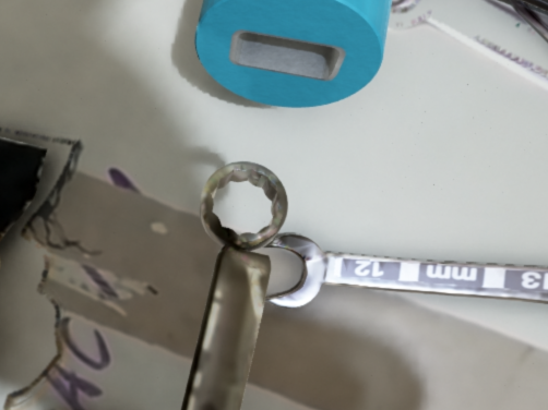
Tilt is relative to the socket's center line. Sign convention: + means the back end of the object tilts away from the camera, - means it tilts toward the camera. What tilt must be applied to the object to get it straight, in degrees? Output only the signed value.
-4
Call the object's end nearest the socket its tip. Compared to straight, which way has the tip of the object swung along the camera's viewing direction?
Toward the camera
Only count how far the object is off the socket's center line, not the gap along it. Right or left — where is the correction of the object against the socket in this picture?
Right
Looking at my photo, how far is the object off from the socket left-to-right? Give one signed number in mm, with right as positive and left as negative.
-3.2 mm
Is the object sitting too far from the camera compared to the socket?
No
